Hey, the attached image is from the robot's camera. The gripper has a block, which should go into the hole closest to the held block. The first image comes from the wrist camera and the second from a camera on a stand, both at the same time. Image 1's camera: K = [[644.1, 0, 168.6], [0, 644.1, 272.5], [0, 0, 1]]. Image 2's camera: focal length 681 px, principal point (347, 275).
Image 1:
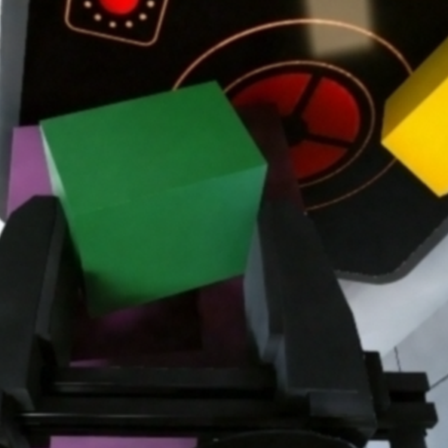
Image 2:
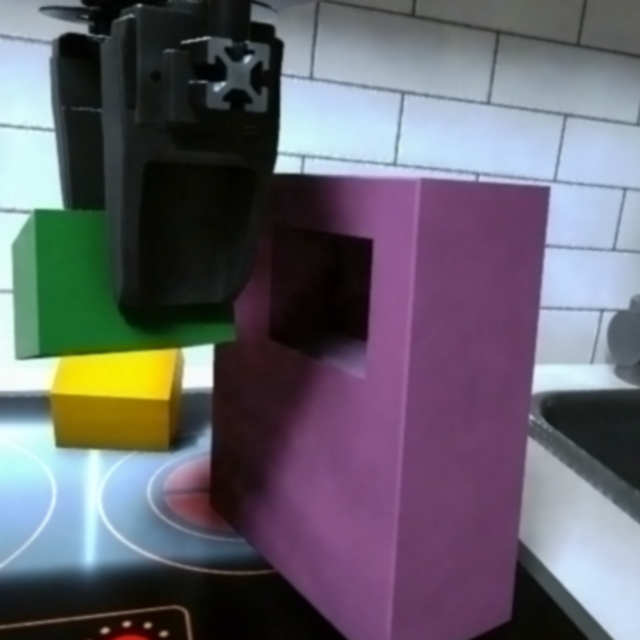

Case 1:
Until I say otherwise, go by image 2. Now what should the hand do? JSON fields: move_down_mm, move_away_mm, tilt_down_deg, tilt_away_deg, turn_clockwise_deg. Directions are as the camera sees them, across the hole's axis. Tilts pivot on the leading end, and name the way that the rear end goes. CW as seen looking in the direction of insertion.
{"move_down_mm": 2.9, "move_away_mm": -9.2, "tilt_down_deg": 1, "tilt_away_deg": -4, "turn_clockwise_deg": 15}
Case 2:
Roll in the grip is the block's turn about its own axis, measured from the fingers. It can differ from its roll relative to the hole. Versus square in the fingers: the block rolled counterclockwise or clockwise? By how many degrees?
21° counterclockwise
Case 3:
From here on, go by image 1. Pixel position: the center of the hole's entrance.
(123, 307)
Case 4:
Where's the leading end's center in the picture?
(151, 253)
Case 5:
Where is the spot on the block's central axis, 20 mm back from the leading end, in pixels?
(151, 198)
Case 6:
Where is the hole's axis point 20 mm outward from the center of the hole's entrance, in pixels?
(114, 264)
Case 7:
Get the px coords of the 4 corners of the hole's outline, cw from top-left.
(46, 269), (194, 255), (207, 348), (43, 364)
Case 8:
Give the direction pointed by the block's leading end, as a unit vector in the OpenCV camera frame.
[-0.02, 0.57, 0.82]
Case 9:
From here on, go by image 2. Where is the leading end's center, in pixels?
(200, 288)
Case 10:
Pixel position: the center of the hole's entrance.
(314, 294)
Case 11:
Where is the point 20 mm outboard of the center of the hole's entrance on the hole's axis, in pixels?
(238, 299)
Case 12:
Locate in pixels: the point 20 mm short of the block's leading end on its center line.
(109, 290)
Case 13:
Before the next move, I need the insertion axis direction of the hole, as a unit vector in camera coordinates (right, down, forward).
[0.81, -0.03, 0.58]
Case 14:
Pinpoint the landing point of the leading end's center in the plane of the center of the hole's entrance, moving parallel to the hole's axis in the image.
(294, 283)
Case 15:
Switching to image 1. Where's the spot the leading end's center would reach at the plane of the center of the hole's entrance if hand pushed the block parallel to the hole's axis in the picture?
(158, 307)
